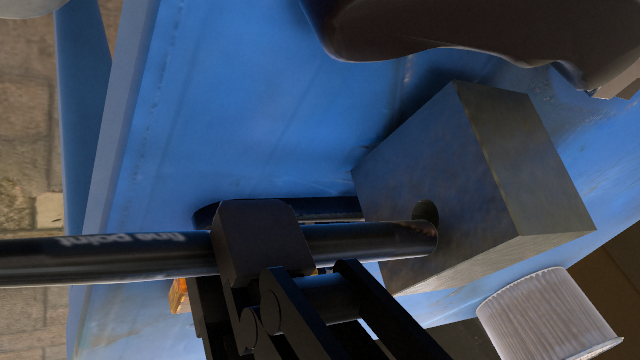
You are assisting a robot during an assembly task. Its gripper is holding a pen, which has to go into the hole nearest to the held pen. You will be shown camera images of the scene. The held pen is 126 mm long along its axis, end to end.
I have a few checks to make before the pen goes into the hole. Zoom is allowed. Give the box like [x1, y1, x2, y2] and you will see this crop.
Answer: [290, 100, 500, 310]
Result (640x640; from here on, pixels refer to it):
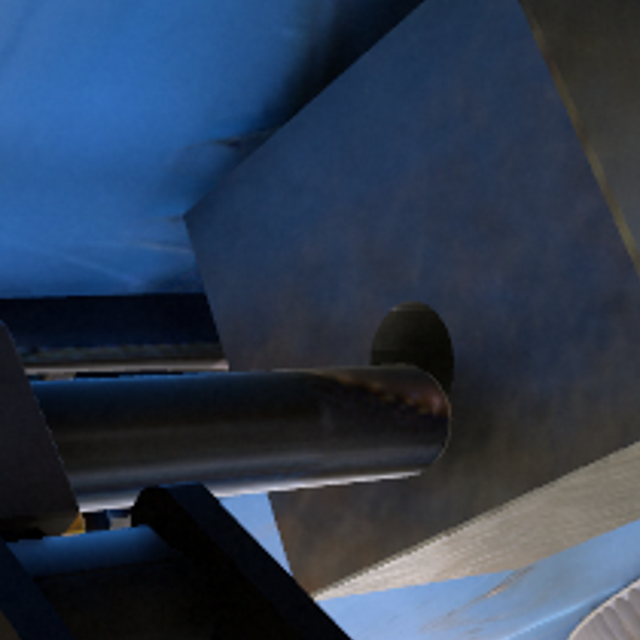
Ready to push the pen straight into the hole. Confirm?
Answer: Not yet. Move the pen 5.9 mm toward the top of the picture and 2.9 mm away from the viewer. Then guide it straight in.
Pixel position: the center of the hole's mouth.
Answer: (410, 361)
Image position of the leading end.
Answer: (419, 419)
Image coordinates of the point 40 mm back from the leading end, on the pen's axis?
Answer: (84, 438)
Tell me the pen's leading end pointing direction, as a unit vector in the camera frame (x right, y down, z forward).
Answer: [0.84, 0.03, 0.55]
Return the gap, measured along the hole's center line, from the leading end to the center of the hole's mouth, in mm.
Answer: 2.4 mm
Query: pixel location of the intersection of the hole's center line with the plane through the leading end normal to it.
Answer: (393, 361)
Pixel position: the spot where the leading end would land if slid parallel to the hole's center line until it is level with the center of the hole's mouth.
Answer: (435, 417)
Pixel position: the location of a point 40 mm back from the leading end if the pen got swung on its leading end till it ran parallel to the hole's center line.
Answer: (83, 442)
